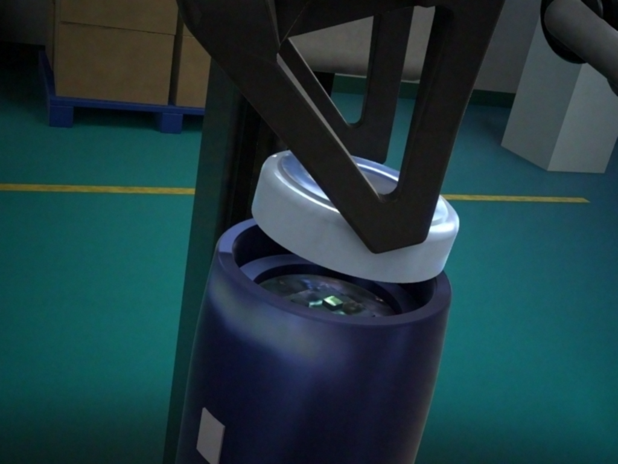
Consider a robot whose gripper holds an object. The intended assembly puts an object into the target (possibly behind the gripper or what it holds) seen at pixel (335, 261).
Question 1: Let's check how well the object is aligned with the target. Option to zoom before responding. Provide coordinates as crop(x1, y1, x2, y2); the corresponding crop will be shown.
crop(180, 94, 550, 464)
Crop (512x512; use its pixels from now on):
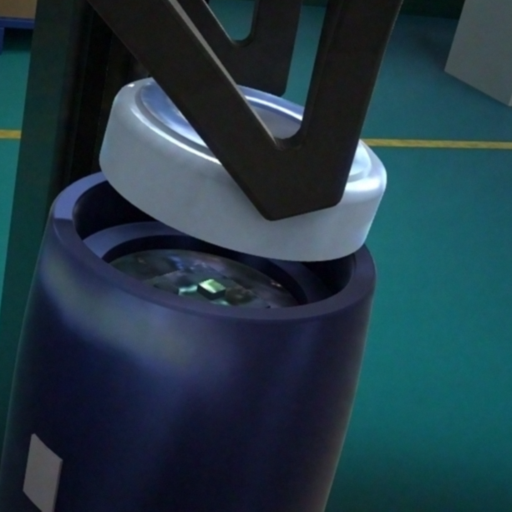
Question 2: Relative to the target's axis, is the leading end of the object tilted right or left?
left
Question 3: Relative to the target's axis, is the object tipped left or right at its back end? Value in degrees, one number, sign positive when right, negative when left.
5
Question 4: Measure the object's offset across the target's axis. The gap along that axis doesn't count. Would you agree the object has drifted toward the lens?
No
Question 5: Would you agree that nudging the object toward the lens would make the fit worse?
No
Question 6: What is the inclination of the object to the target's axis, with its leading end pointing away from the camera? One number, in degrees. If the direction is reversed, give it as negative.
-1
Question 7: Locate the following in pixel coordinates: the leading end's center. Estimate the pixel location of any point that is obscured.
[233, 189]
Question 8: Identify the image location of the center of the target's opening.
[215, 231]
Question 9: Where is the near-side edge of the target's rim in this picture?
[199, 300]
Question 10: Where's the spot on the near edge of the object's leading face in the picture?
[222, 246]
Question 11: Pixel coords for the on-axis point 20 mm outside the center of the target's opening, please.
[233, 147]
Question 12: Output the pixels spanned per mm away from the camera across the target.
1.9
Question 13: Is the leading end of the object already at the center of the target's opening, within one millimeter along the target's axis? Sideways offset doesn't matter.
no
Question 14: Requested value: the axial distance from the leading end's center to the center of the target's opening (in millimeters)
9 mm
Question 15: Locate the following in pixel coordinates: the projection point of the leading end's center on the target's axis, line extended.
[223, 192]
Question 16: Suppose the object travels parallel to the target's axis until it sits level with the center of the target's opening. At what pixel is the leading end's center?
[225, 227]
